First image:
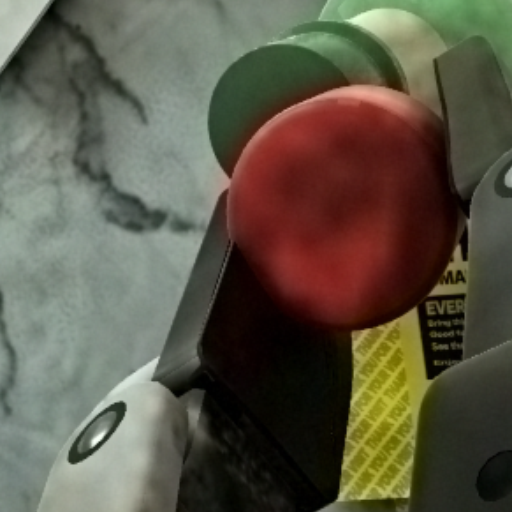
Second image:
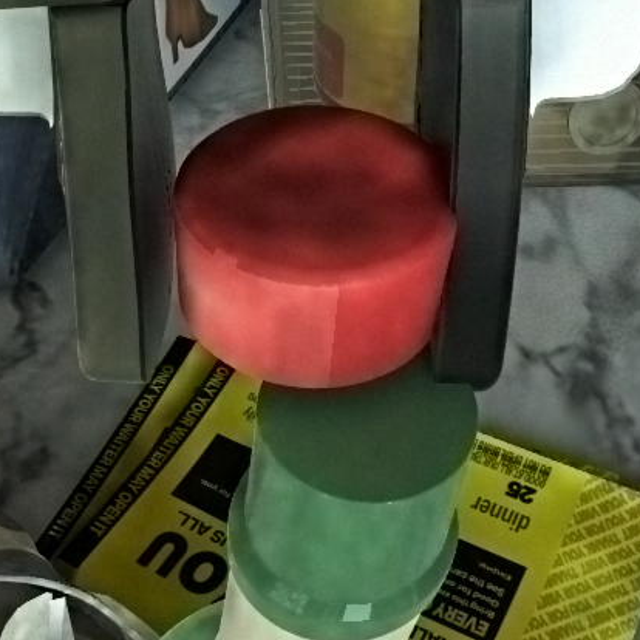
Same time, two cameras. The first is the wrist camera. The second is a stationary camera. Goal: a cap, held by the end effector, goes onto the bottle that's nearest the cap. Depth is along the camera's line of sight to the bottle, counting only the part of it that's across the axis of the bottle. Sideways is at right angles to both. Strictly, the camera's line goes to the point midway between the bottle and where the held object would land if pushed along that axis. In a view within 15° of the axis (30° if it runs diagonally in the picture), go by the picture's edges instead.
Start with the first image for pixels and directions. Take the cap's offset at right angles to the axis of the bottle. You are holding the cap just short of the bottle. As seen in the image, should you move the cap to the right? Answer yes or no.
No
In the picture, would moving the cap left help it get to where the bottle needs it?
Yes
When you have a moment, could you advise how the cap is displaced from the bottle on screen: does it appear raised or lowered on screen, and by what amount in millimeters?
Lowered, 7.1 mm
